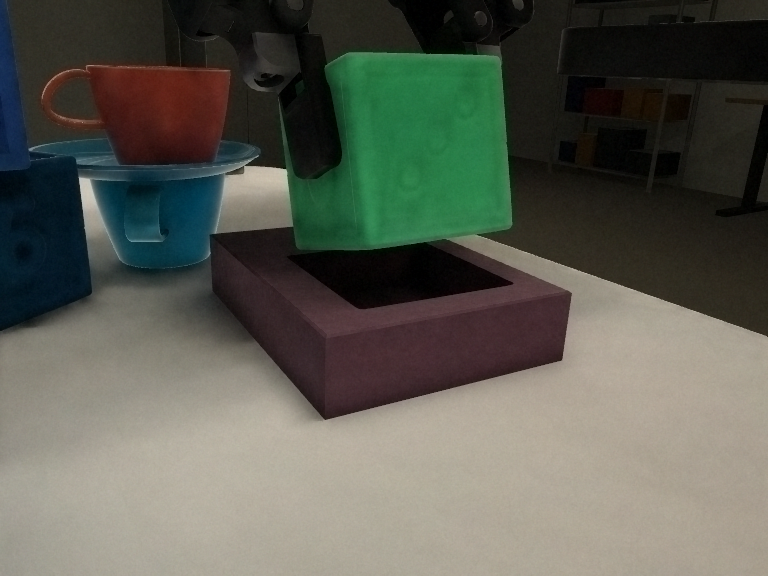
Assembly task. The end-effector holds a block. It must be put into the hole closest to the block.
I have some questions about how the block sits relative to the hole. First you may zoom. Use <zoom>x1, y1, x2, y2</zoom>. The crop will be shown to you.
<zoom>180, 0, 610, 430</zoom>
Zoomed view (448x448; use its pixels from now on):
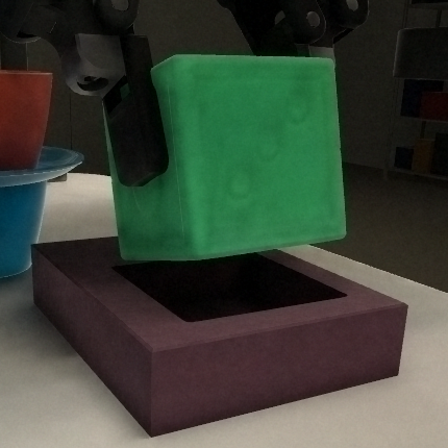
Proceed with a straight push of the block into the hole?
No. Swing the block's upper end 9° to the right and 12° nearer to the camera, pivoting on its lower end. Then push it straight in.
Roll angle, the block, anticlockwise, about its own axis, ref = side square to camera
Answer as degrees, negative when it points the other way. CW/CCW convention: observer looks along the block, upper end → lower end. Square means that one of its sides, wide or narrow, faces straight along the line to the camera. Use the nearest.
31
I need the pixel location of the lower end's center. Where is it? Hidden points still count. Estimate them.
(228, 250)
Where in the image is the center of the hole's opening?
(224, 280)
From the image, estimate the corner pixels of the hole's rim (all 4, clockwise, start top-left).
(108, 266), (251, 250), (351, 296), (186, 323)
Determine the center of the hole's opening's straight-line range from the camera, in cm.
21.3 cm
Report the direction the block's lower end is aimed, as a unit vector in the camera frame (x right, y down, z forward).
[0.11, 0.99, 0.13]
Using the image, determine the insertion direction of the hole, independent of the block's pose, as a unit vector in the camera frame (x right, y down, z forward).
[-0.04, 0.94, 0.33]
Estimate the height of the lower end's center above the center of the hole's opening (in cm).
1.02 cm
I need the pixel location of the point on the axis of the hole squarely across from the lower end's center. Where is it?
(226, 250)
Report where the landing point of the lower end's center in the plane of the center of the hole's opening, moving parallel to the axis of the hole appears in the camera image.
(227, 280)
